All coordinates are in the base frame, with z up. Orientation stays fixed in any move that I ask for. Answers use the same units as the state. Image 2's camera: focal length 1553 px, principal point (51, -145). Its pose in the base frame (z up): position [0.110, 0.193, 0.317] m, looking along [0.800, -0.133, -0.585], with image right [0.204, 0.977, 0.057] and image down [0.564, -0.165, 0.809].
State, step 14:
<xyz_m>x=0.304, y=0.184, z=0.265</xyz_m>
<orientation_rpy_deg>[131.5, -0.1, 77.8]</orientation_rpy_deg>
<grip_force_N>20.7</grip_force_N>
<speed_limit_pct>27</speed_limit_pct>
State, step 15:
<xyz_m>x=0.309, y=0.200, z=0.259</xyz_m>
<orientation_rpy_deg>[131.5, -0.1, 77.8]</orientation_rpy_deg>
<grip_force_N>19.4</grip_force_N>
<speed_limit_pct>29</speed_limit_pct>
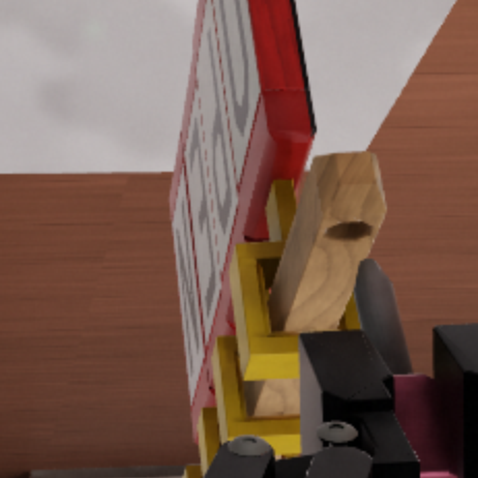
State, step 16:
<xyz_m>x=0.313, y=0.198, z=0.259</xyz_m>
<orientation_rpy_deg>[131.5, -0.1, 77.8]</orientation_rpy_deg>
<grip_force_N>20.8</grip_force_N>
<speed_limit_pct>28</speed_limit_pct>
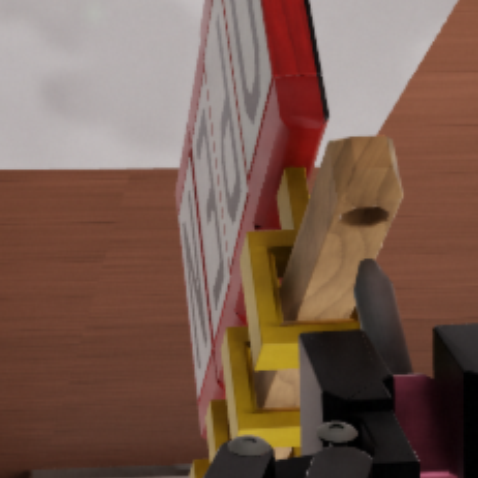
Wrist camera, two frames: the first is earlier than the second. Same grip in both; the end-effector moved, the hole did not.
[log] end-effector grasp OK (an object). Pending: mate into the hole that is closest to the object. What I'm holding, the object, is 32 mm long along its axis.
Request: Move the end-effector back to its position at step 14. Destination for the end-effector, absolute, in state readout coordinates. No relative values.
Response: x=0.304, y=0.184, z=0.265
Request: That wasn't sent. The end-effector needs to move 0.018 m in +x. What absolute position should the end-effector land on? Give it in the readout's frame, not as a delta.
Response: x=0.331, y=0.198, z=0.259
